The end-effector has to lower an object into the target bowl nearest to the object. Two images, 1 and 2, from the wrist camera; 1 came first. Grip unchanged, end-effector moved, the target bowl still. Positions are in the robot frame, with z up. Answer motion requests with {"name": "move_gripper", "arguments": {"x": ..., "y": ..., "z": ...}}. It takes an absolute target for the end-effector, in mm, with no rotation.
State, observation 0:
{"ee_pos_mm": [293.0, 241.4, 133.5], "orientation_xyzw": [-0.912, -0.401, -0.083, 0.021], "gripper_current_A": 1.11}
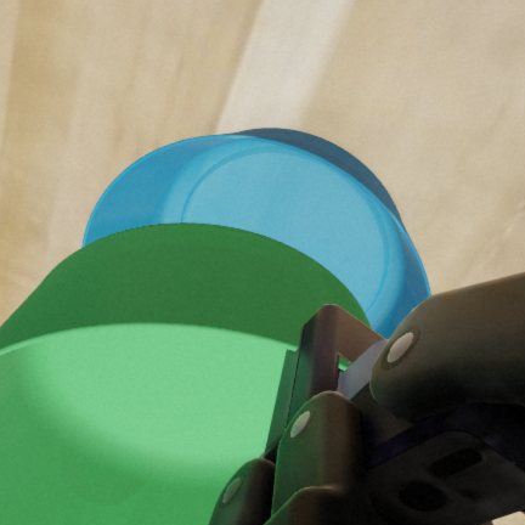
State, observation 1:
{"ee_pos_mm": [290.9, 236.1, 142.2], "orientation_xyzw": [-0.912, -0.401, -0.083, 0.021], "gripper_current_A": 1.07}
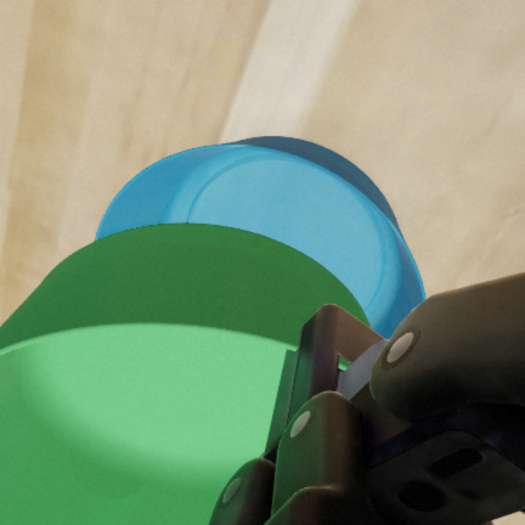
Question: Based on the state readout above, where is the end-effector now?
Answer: [290.9, 236.1, 142.2]
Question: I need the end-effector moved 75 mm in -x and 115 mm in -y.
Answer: {"name": "move_gripper", "arguments": {"x": 215.9, "y": 121.1, "z": 142.2}}
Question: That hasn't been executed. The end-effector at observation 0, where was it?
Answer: [293.0, 241.4, 133.5]
